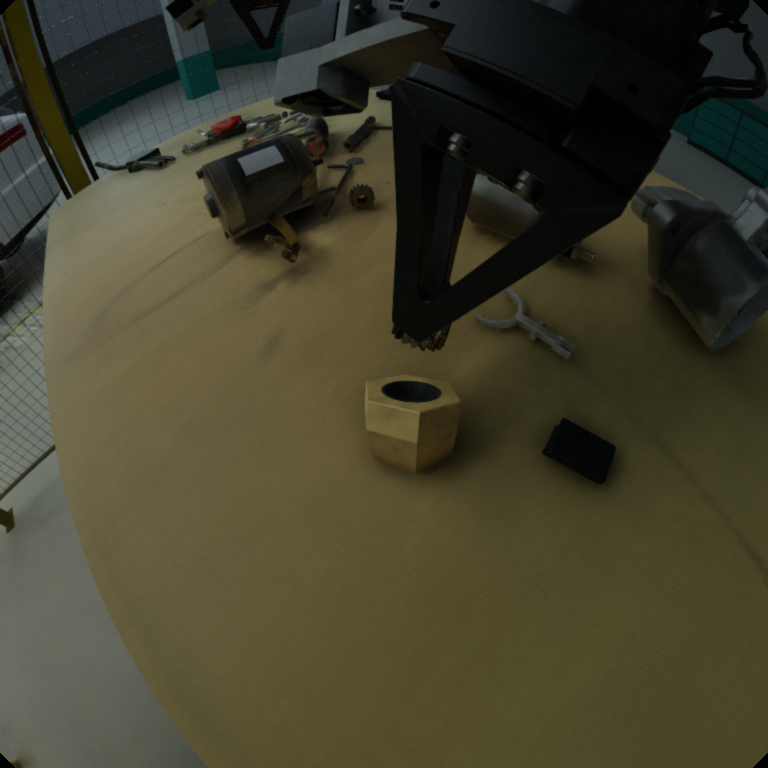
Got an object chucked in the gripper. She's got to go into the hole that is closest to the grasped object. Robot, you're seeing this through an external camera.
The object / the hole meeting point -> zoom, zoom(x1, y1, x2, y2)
zoom(350, 280, 490, 420)
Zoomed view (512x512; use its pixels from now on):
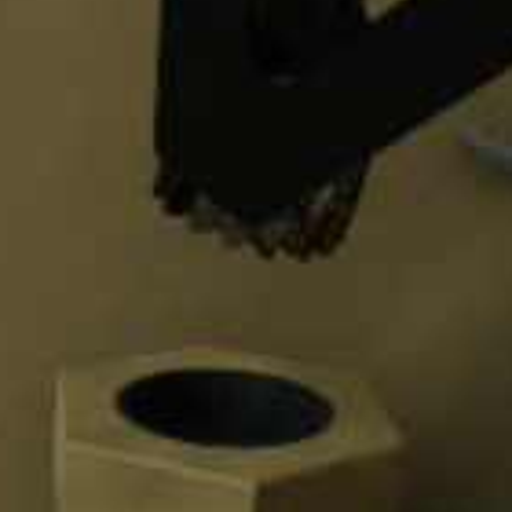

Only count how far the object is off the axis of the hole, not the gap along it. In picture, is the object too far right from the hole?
Yes

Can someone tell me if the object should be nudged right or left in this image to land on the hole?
It should be nudged left.

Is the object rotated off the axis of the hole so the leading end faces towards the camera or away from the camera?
away

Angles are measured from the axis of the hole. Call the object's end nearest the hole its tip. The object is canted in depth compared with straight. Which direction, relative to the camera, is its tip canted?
Away from the camera

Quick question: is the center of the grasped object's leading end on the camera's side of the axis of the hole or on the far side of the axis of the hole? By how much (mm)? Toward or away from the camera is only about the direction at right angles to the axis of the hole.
far side, 1.5 mm

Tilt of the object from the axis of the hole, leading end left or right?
left

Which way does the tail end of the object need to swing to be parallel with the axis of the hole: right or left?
left
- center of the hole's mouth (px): (224, 405)
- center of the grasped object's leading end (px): (248, 211)
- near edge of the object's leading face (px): (241, 252)
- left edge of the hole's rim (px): (125, 398)
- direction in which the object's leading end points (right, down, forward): [-0.24, 0.82, 0.52]
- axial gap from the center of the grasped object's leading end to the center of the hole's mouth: 21.2 mm
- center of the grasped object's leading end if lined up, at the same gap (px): (237, 214)
